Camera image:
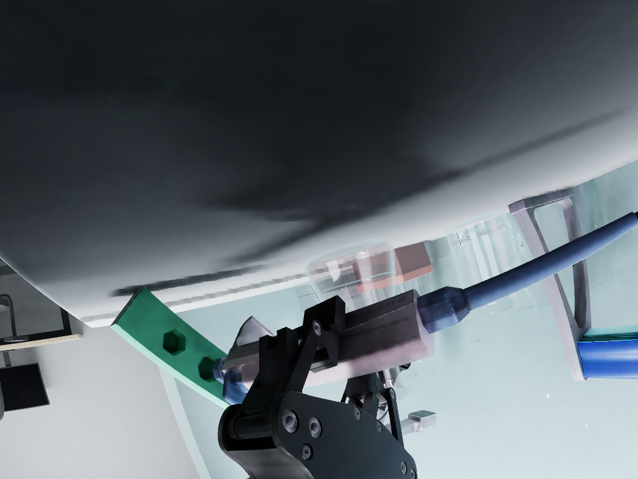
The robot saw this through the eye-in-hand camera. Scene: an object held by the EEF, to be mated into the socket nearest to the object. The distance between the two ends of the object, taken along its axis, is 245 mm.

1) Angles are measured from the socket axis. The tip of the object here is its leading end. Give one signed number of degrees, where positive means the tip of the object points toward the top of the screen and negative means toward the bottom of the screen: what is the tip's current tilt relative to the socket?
-9
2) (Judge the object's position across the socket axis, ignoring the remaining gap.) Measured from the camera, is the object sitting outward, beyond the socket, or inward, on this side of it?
Outward
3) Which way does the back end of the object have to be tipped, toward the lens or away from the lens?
Toward the lens
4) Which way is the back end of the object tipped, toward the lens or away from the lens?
Away from the lens
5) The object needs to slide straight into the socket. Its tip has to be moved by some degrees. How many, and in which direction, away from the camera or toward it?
8 degrees, away from the camera.
